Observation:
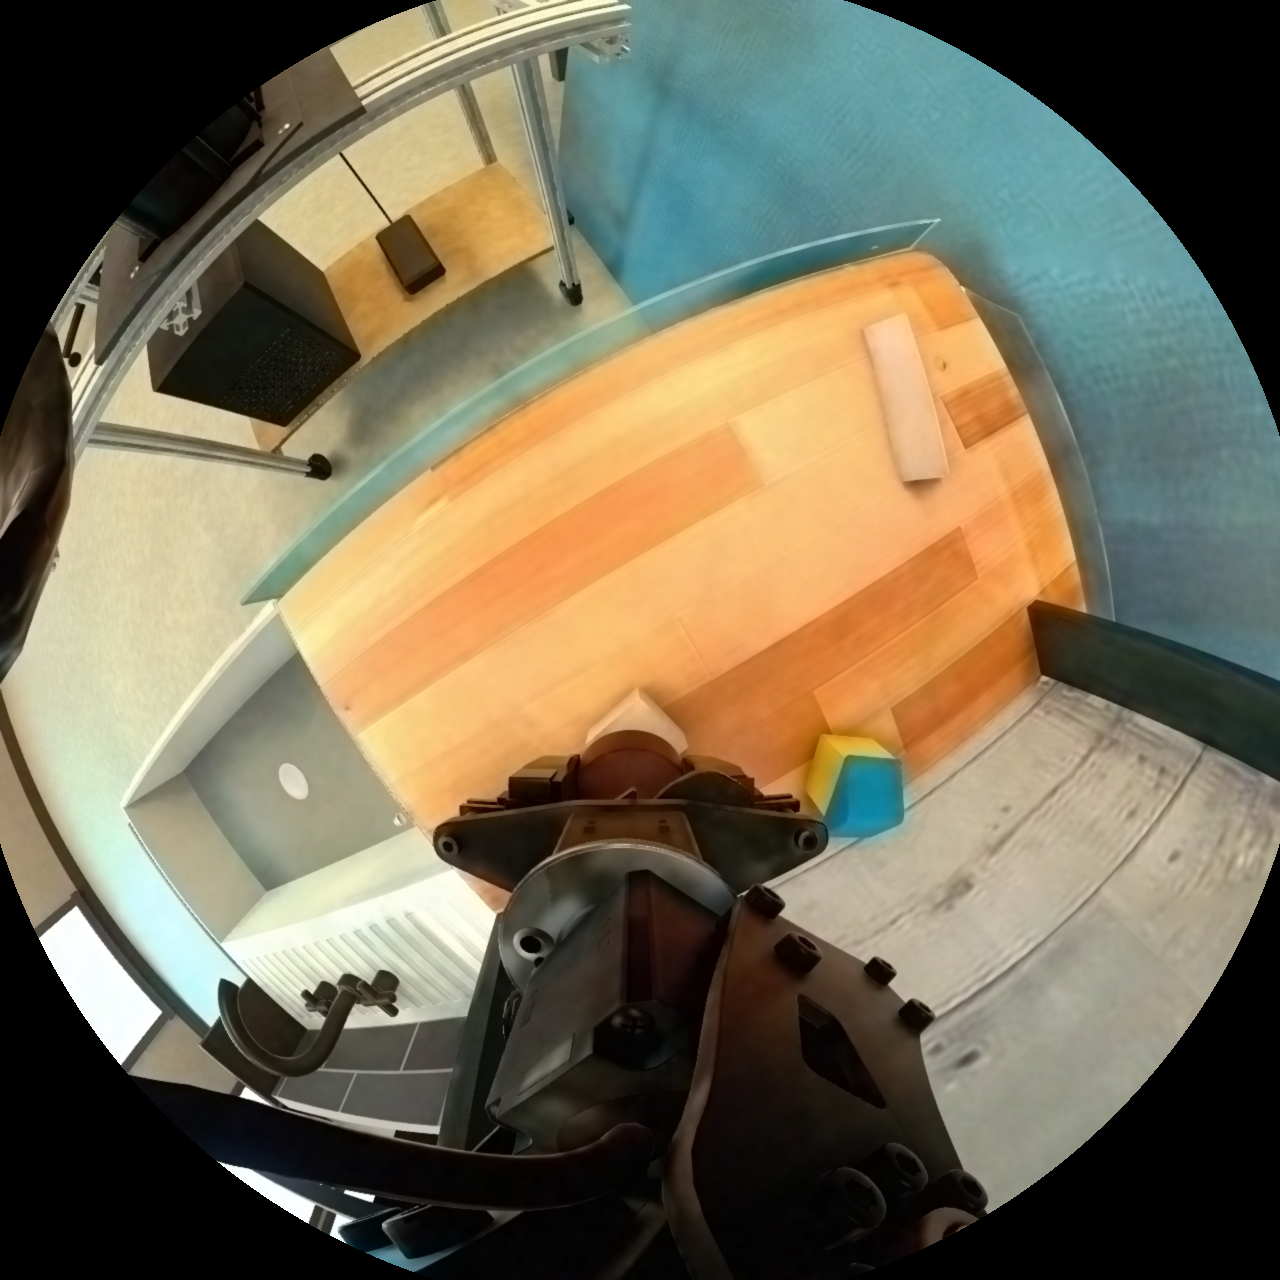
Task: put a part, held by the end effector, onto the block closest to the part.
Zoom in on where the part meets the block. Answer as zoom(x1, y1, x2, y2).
zoom(540, 650, 730, 840)
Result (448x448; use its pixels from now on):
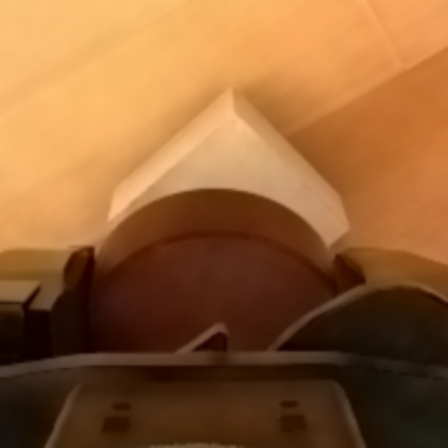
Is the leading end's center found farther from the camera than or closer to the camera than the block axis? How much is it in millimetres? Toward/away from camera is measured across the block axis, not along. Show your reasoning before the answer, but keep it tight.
Leading end at (214, 289), block at (229, 227)
Gap along the axis ≈ 9.7 mm
Pushed straight on, it lands at (213, 263)
Its miss has a component of 36.3 px farther from the camera
Scale that way ≈ 5.28 px/mm
Offset = 36.3 / 5.28 = 6.9 mm
=> farther, 6.9 mm
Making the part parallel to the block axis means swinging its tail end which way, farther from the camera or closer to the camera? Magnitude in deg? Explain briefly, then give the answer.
If it were straight, the part would be seen about 28° from end-on
It's seen about 36° from end-on
Its tail end leans 36 - 28 = 8° farther from the camera, so its leading end points closer to the camera
=> closer, 8°
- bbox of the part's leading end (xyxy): [90, 184, 337, 382]
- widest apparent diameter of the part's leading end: 246 px
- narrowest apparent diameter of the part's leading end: 197 px
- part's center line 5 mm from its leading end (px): (214, 307)
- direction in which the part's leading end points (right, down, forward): [-0.02, -0.33, 0.94]
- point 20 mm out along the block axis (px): (231, 280)
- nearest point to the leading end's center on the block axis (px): (230, 251)
